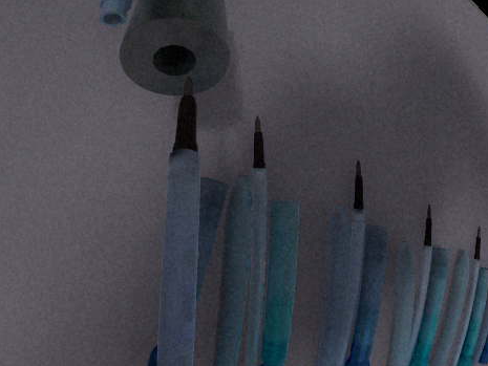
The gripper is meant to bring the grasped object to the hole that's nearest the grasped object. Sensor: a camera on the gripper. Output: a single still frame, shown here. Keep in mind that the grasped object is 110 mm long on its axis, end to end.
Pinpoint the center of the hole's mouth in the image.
(174, 61)

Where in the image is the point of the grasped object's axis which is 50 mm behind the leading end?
(176, 330)

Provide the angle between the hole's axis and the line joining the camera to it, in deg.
38.3 degrees

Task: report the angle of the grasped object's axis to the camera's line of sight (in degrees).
41.9 degrees

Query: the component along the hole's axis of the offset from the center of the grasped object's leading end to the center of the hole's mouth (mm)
3.1 mm

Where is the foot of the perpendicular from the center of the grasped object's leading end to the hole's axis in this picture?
(173, 69)

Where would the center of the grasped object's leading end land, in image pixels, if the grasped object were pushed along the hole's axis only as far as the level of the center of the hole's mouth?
(189, 68)

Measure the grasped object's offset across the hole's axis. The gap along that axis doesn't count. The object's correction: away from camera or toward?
Toward the camera.

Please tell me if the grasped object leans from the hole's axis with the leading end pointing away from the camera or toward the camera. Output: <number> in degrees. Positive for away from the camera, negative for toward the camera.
-0.5

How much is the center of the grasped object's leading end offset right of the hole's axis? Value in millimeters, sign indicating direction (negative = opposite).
3.4
